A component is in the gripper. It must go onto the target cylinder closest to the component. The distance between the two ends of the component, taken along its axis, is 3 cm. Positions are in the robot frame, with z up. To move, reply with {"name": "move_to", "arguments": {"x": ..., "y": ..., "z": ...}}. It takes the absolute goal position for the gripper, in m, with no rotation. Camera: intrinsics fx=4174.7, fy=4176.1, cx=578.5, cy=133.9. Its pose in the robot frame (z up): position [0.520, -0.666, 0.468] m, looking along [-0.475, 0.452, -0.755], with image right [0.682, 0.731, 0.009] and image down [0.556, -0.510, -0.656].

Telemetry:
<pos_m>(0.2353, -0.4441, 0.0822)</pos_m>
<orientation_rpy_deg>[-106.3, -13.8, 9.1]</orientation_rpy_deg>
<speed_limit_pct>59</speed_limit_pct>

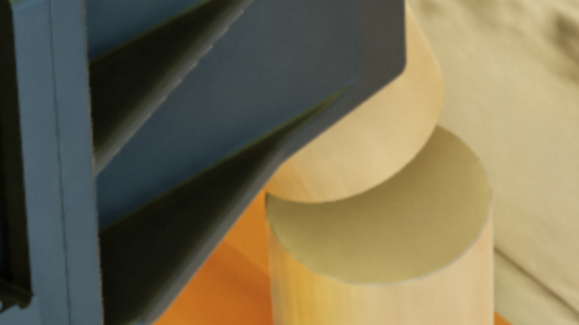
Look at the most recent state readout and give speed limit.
59%
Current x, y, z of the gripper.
(0.2353, -0.4441, 0.0822)
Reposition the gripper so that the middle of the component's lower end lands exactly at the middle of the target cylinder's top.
{"name": "move_to", "arguments": {"x": 0.2434, "y": -0.4447, "z": 0.0728}}
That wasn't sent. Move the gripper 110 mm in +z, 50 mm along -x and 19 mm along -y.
{"name": "move_to", "arguments": {"x": 0.1853, "y": -0.4631, "z": 0.1922}}
